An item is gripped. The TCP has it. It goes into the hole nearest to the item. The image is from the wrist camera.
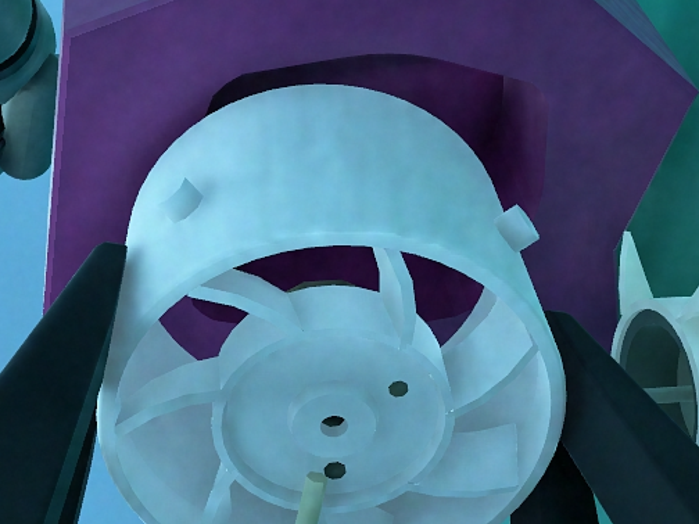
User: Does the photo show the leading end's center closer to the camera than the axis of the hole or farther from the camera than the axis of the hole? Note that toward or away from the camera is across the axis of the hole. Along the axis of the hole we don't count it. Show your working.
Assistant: Leading end at (317, 256), hole at (362, 209)
Gap along the axis ≈ 8.1 mm
Pushed straight in, it lands at (308, 215)
Its miss has a component of 7.3 px closer to the camera
Scale that way ≈ 5.21 px/mm
Offset = 7.3 / 5.21 = 1.4 mm
Answer: Closer
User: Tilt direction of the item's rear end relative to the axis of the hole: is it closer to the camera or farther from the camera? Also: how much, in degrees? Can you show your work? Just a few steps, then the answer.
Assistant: Leading end at (317, 256)
30 mm back along its center line: (332, 407)
If it were straight, that would be at (356, 442)
The difference has a component of 34.9 px closer to the camera
At about 5.37 px/mm, that's 34.9 / 5.37 = 6.5 mm
Its rear end leans asin(6.5 / 30) = 13° that way, so its leading end points farther from the camera
Answer: Closer, 13°
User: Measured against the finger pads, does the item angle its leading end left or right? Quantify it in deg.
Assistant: 0°
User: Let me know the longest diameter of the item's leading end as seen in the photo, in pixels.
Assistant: 377 px
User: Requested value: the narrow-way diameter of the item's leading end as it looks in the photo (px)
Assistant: 314 px
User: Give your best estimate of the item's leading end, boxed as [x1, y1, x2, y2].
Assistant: [127, 84, 503, 401]
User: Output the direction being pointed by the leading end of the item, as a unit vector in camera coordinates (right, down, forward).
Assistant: [-0.06, -0.49, 0.87]
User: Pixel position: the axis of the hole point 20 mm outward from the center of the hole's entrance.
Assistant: (390, 316)
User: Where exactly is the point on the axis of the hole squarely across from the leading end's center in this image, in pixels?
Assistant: (373, 250)
